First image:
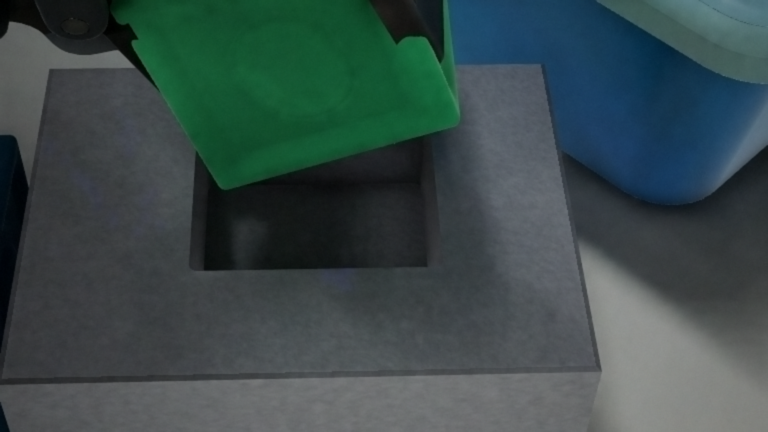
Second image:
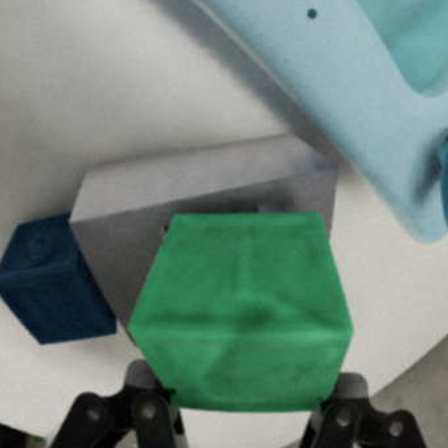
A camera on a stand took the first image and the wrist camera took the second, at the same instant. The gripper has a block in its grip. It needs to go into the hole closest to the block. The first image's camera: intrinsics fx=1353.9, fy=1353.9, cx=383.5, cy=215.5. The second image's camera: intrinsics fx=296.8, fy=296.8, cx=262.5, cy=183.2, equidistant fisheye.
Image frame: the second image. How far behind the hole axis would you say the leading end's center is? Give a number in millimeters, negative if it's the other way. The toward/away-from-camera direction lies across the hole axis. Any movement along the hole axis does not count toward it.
-10
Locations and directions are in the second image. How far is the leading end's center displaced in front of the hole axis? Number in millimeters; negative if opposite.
10
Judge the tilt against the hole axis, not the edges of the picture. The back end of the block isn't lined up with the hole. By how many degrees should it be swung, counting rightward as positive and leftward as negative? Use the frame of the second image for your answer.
+20°
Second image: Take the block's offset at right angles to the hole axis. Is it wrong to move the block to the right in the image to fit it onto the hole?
Yes
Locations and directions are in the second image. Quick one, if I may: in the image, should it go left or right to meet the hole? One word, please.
left
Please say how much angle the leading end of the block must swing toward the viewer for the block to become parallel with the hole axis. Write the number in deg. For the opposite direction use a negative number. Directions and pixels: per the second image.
7
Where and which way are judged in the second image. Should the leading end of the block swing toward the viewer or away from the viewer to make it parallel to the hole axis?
toward
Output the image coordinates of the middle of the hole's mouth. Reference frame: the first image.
(315,176)
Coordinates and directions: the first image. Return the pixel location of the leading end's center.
(338,78)
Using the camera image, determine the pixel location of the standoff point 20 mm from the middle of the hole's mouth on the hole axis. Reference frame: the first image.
(314,113)
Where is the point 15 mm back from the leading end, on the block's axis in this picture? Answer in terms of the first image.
(313,29)
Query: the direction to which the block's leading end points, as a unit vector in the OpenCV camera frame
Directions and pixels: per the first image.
[0.33, 0.64, 0.69]
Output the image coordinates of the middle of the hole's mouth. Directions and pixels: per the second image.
(227,259)
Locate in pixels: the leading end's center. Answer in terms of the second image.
(250,266)
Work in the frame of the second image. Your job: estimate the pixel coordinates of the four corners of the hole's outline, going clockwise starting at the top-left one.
(158,227), (280,200), (279,281), (183,308)
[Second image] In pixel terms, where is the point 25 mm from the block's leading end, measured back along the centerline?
(247,313)
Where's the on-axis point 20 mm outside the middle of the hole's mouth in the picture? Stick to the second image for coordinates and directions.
(240,289)
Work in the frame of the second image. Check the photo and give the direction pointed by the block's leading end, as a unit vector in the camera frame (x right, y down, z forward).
[0.00, -0.45, 0.89]
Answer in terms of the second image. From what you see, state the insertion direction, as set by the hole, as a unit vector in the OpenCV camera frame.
[-0.35, -0.44, 0.82]
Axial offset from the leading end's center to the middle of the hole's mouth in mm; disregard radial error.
19 mm
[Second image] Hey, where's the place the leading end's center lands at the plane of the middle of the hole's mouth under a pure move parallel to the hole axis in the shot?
(236,238)
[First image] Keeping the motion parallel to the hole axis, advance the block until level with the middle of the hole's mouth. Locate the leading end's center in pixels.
(337,139)
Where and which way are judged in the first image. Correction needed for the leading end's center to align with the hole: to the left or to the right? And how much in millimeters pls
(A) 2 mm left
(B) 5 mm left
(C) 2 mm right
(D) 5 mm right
B
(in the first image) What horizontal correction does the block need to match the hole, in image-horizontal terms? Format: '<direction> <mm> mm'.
left 5 mm
